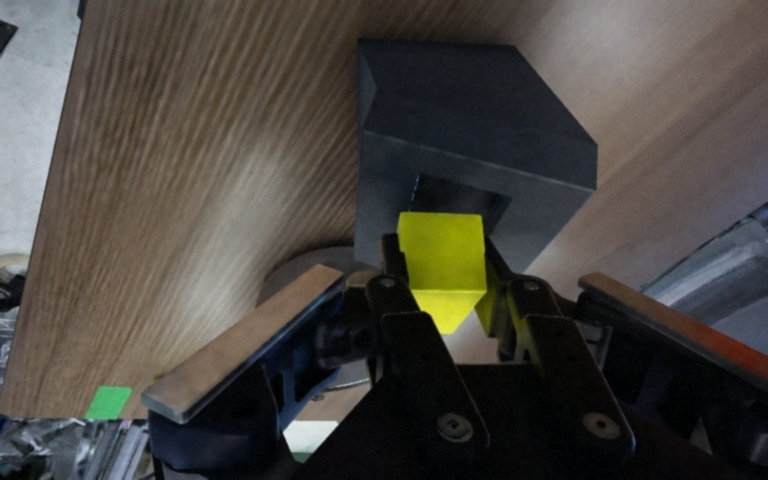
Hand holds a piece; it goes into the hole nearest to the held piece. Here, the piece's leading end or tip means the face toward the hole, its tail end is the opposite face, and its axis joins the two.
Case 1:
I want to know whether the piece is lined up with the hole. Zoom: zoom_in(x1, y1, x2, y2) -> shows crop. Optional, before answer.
zoom_in(330, 110, 550, 330)
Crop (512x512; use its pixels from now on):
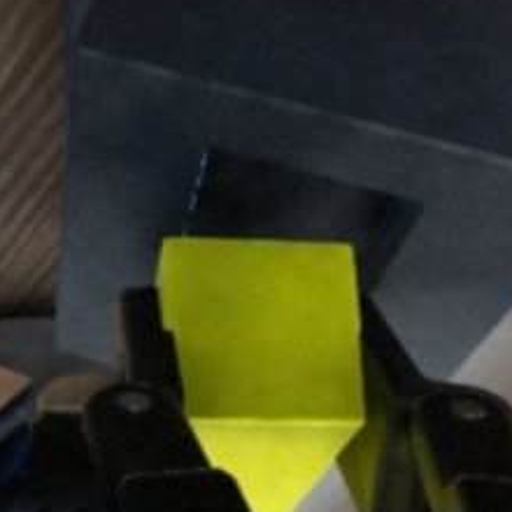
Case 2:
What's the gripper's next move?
Swing the piece's tail end 14 degrees to the left and 4 degrees toward the viewer, pivoting on its leading end. Shift the piece 6 mm to the right. Then guide it straight in.
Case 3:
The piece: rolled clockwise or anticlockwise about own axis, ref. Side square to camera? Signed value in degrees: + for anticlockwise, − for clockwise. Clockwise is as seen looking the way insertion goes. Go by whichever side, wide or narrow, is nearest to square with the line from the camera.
-10
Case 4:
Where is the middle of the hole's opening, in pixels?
(272, 277)
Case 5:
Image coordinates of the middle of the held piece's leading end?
(229, 318)
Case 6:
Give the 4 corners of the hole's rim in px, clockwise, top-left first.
(207, 145), (427, 203), (320, 376), (158, 332)
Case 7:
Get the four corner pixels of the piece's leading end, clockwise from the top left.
(163, 234), (353, 240), (278, 380), (135, 377)
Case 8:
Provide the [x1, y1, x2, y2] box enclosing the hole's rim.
[158, 145, 427, 376]
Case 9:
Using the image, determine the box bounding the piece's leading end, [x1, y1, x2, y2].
[135, 234, 353, 380]
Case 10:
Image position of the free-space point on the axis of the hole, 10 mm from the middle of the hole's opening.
(262, 324)
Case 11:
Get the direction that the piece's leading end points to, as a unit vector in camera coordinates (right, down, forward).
[0.00, -0.90, 0.43]
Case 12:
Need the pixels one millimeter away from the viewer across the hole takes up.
2.9
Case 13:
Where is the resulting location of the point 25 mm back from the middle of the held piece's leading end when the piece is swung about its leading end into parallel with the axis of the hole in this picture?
(199, 446)
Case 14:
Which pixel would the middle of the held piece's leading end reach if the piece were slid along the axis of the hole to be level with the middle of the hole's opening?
(240, 271)
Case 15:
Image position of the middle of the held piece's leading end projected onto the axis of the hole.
(262, 324)
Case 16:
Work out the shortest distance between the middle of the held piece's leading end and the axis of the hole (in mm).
6 mm
